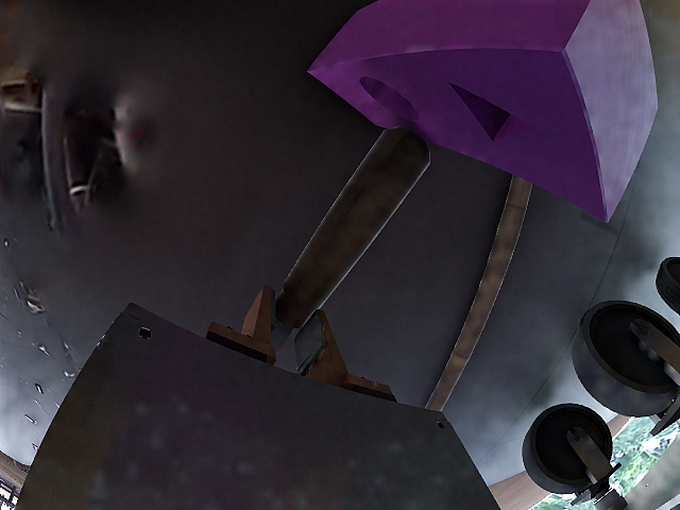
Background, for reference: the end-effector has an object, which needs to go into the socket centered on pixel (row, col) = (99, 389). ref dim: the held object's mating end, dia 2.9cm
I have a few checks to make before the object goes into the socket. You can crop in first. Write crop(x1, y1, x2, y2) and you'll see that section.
crop(220, 30, 490, 300)
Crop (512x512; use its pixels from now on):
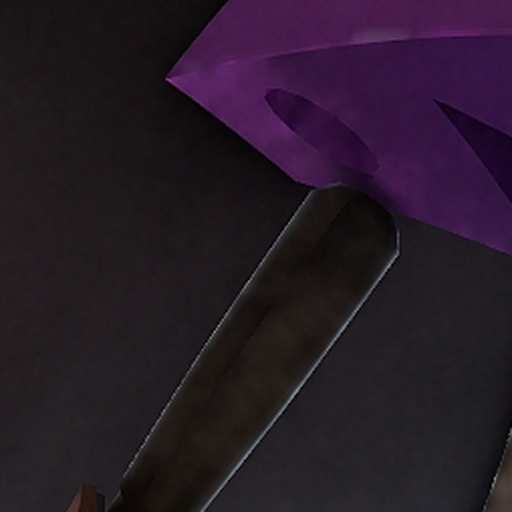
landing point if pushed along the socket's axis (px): (374, 194)
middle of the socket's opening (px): (321, 132)

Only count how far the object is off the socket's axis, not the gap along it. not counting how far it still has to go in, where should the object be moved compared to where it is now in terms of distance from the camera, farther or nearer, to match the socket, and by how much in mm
nearer, 19.4 mm

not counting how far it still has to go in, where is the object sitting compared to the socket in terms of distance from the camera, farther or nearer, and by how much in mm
farther, 19.4 mm
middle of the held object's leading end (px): (367, 204)

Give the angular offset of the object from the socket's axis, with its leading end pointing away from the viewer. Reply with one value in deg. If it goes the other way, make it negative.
0
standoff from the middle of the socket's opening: 3.7 mm
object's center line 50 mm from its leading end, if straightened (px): (259, 351)
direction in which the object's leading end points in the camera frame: [0.56, -0.79, -0.24]
